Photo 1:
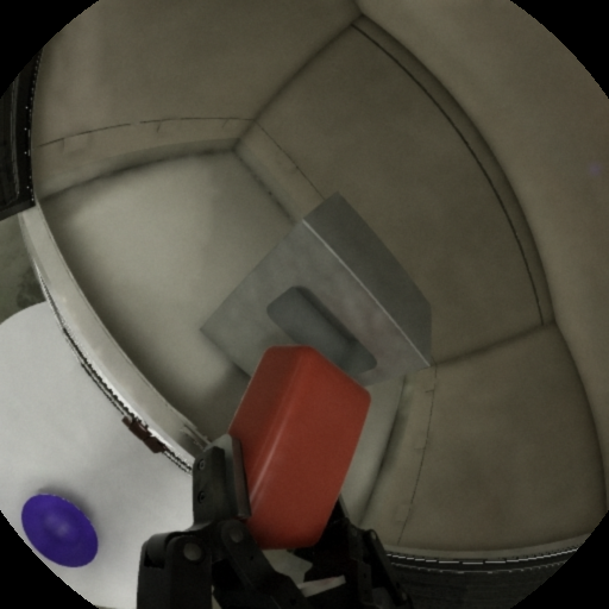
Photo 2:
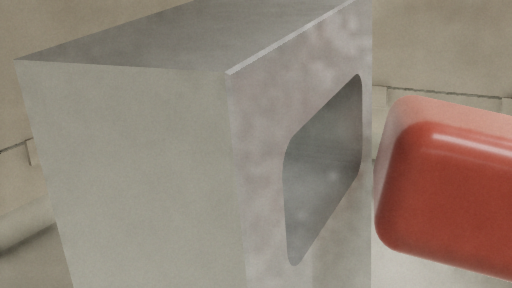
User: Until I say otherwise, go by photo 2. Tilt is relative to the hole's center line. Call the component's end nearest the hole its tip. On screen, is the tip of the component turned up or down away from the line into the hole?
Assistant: up
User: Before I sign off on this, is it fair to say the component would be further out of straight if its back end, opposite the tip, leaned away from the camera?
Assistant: Yes
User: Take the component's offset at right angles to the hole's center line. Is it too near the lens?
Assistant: No
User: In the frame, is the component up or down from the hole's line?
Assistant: It's up from the line in the frame.
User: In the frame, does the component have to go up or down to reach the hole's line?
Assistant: It has to go down in the frame.
